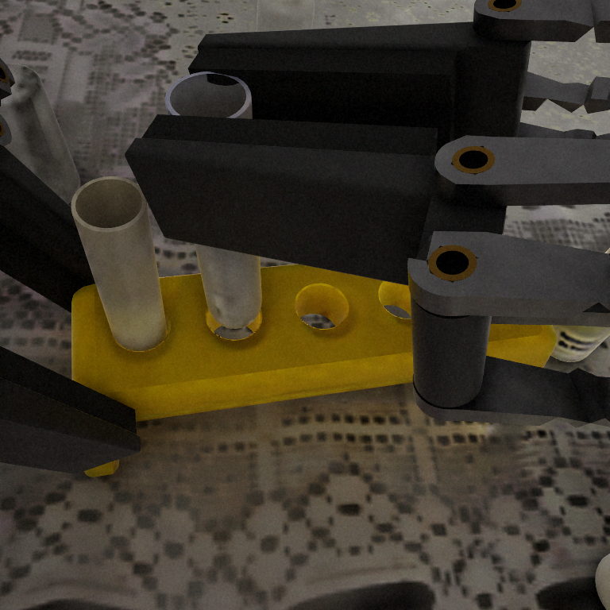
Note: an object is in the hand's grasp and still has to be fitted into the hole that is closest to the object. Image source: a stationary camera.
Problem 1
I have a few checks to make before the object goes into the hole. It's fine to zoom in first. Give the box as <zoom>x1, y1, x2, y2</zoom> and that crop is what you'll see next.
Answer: <zoom>170, 240, 320, 390</zoom>
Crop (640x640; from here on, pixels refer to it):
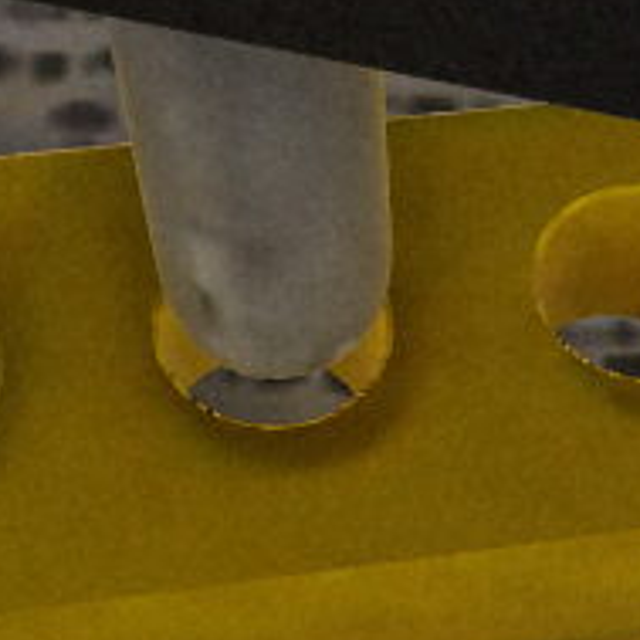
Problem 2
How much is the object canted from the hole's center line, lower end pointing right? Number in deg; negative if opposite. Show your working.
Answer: Lower end at [282, 310]
20 mm back along its center line: [259, 134]
If it were straight, that would be at [288, 144]
The difference has a component of 29.0 px left
At about 15.81 px/mm, that's 29.0 / 15.81 = 1.8 mm
Its back end leans asin(1.8 / 20) = 5° that way, so its lower end points right
Answer: 5
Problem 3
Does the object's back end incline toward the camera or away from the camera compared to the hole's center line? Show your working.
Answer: Lower end at [282, 310]
20 mm back along its center line: [259, 134]
If it were straight, that would be at [288, 144]
The difference has a component of 9.9 px away from the camera
At about 12.79 px/mm, that's 9.9 / 12.79 = 0.8 mm
Its back end leans asin(0.8 / 20) = 2° that way, so its lower end points toward the camera
Answer: away
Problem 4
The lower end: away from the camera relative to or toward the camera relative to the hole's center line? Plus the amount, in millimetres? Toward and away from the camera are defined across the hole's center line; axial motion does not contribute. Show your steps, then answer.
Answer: Lower end at [282, 310], hole at [273, 323]
Gap along the axis ≈ 1.4 mm
Pushed straight in, it lands at [281, 321]
Its miss has a component of 2.3 px away from the camera
Scale that way ≈ 12.1 px/mm
Offset = 2.3 / 12.1 = 0.2 mm
Answer: 0.2 mm away
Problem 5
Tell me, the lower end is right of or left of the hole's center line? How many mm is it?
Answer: 0.6 mm right
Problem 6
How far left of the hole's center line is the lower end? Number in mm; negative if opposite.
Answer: -0.6
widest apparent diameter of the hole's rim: 229 px
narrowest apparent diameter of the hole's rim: 192 px
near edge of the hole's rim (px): [270, 423]
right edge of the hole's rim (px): [388, 327]
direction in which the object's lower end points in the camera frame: [-0.02, 0.57, 0.82]
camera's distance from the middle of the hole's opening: 18.7 cm
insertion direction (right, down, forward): [-0.11, 0.54, 0.84]
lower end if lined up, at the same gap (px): [274, 312]
